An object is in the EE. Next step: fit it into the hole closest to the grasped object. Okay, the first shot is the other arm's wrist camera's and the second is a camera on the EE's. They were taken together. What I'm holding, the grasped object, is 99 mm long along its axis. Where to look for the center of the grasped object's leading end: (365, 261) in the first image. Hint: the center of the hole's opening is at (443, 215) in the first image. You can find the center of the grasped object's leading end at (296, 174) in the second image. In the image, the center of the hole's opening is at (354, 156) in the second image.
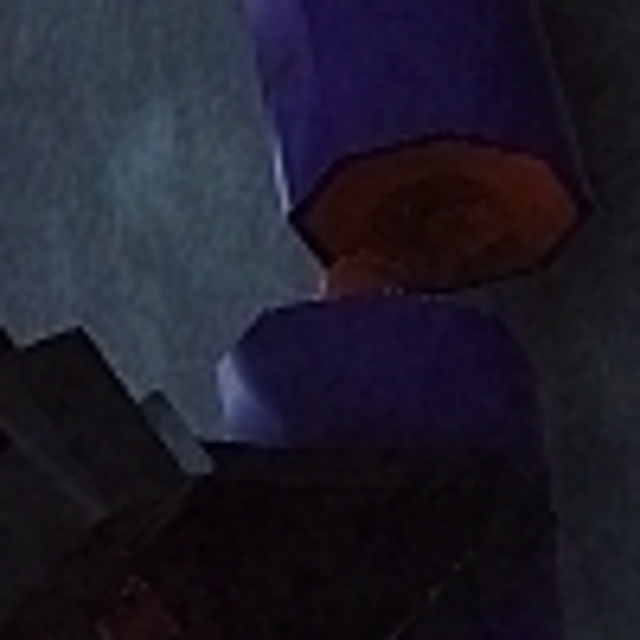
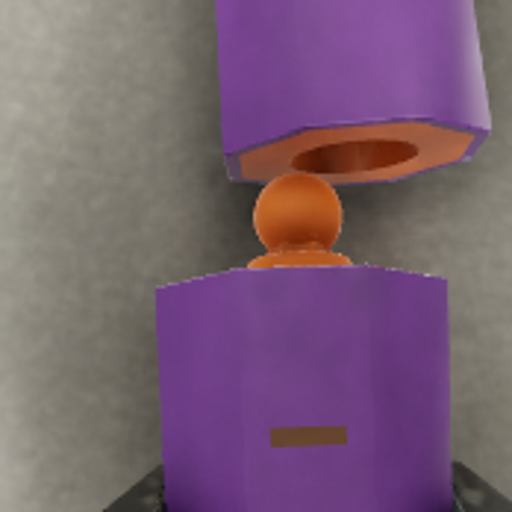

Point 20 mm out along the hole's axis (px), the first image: (477, 350)
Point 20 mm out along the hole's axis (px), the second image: (368, 306)
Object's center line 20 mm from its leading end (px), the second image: (302, 333)
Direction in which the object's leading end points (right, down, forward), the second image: [-0.03, -0.99, 0.15]
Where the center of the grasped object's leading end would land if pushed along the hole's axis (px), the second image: (294, 148)
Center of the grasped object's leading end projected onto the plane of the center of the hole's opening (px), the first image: (359, 239)
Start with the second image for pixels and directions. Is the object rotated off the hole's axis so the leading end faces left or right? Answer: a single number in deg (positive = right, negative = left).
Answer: 3
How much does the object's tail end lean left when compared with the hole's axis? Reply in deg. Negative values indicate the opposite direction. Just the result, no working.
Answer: 3
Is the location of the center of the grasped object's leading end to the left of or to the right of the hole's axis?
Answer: Left
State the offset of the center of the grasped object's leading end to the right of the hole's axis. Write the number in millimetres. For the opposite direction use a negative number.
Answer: -7.6
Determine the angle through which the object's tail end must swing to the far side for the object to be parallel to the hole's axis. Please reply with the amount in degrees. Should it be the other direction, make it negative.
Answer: 4
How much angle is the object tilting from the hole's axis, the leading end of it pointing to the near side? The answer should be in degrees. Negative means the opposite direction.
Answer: -4
